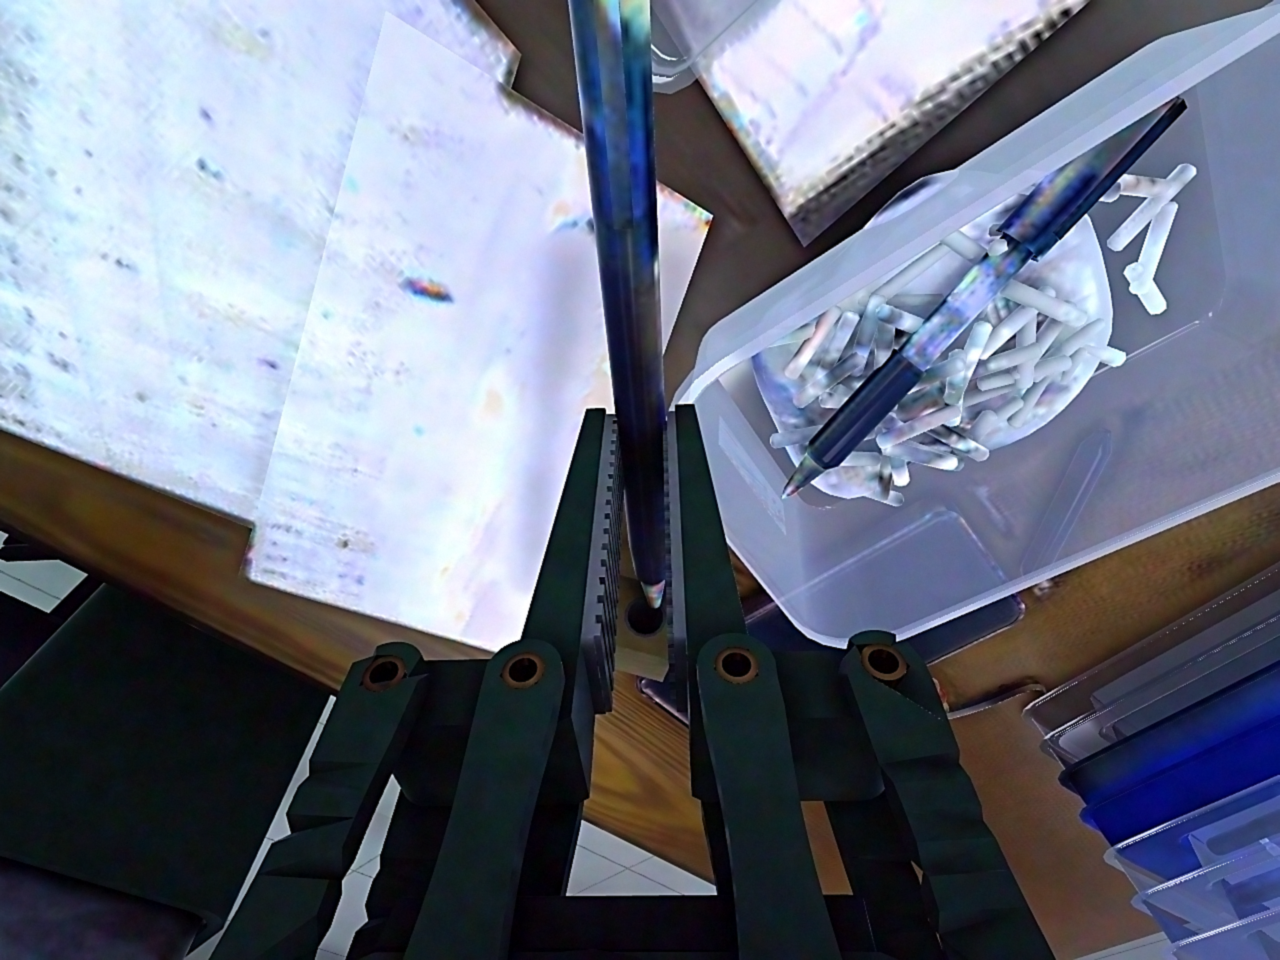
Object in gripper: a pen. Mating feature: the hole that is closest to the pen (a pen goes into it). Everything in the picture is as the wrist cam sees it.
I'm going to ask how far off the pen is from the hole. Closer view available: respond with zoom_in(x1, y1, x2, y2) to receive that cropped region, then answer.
zoom_in(590, 540, 710, 660)
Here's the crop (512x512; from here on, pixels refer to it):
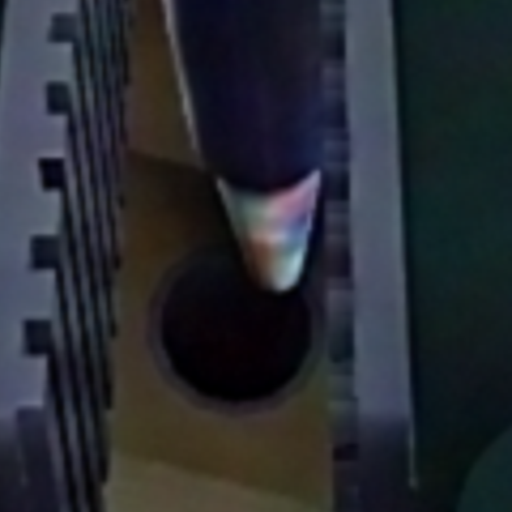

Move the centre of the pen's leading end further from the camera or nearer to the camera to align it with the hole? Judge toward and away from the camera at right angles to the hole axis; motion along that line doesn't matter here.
nearer

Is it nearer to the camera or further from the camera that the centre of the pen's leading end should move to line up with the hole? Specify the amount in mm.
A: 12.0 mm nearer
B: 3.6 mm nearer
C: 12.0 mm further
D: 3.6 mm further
B

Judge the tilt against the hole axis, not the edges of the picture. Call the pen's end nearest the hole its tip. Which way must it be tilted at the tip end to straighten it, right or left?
left

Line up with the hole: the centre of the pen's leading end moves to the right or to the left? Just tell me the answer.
left

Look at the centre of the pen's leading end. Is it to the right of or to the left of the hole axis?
right

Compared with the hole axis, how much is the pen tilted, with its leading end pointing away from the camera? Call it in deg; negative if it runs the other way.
-14.3

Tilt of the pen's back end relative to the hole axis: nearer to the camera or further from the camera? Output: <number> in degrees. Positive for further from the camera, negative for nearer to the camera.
+14.3

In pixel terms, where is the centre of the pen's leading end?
(276, 283)

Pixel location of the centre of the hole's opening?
(236, 326)

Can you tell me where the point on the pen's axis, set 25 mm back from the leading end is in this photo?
(260, 73)

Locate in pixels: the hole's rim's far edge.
(254, 255)

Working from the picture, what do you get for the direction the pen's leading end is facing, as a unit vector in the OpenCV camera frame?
[0.06, 0.72, 0.69]

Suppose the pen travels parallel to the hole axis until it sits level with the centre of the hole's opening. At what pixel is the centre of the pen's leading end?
(274, 290)

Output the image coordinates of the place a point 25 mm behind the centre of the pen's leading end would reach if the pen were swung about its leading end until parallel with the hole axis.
(309, 164)
